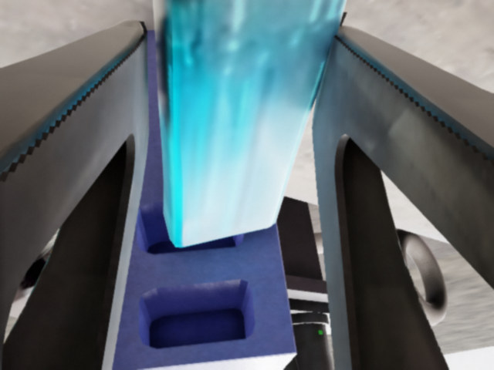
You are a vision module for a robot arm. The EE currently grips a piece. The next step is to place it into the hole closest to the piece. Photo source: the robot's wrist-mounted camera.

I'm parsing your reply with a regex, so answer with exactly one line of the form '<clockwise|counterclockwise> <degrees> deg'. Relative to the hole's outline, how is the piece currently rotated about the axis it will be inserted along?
counterclockwise 10 deg
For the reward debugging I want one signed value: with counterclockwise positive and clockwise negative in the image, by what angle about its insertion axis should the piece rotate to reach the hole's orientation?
-10°
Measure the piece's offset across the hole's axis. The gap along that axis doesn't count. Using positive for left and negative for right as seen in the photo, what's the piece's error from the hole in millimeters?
-6.9 mm
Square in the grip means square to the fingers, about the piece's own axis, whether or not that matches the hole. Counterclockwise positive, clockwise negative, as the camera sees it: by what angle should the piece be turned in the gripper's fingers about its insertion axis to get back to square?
-18°
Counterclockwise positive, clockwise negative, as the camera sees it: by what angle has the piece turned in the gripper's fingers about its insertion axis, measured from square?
18°
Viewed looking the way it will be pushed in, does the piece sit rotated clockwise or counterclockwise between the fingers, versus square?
counterclockwise
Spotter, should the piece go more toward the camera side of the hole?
No
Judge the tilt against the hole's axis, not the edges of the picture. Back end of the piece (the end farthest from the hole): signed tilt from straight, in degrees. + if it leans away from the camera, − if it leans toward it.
6°
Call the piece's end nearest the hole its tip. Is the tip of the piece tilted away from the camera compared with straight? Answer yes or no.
no
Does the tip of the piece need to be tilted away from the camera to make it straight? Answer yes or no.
yes
